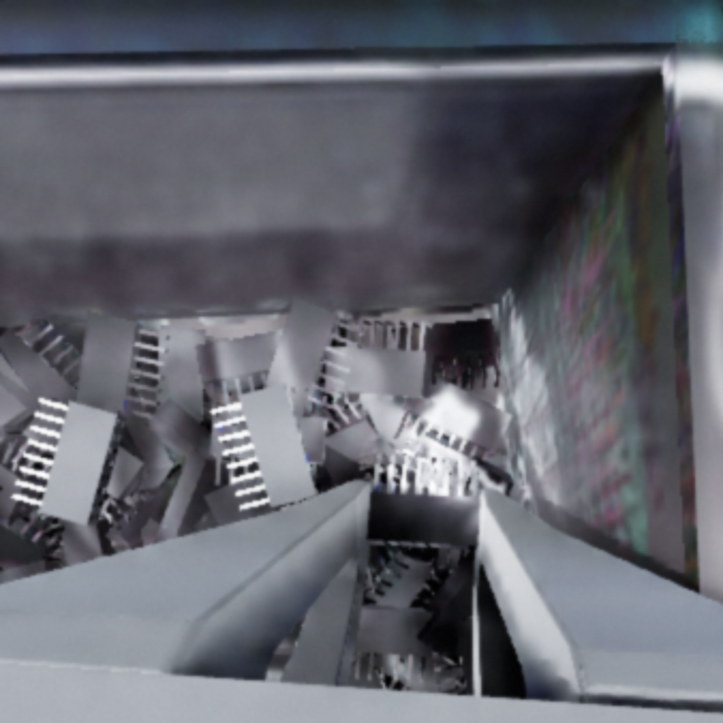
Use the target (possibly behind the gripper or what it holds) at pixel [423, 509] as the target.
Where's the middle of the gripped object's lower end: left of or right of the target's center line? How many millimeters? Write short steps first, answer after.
Leading end at [426, 508], target at [423, 509]
Gap along the axis ≈ 4.1 mm
Pushed straight on, it lands at [424, 508]
Its miss has a component of 0.8 px right
Scale that way ≈ 5.32 px/mm
Offset = 0.8 / 5.32 = 0.2 mm
Final answer: 0.2 mm right

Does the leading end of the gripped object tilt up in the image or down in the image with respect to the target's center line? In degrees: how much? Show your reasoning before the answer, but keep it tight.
Leading end at [426, 508]
10 mm back along its center line: [417, 496]
If it were straight, that would be at [431, 510]
The difference has a component of 13.1 px up in the image
At about 5.99 px/mm, that's 13.1 / 5.99 = 2.2 mm
Its back end leans asin(2.2 / 10) = 13° that way, so its leading end points down in the image
Final answer: 13° down

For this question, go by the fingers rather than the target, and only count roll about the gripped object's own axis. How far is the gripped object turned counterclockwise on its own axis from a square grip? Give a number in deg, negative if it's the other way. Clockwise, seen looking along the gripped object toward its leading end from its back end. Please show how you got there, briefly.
Across its leading end, its midline runs from [371, 506] to [483, 511]
Square in the fingers, that would run from [371, 506] to [483, 510]
So it's rolled about 1° clockwise
Final answer: -1

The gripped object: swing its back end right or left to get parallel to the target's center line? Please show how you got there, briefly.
Leading end at [426, 508]
10 mm back along its center line: [417, 496]
If it were straight, that would be at [431, 510]
The difference has a component of 13.6 px left
At about 5.96 px/mm, that's 13.6 / 5.96 = 2.3 mm
Its back end leans asin(2.3 / 10) = 13° that way, so its leading end points right
Final answer: right

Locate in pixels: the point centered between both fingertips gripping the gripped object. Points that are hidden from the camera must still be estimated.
[423, 516]

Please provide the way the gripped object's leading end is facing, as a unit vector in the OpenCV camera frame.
[0.15, 0.16, 0.98]
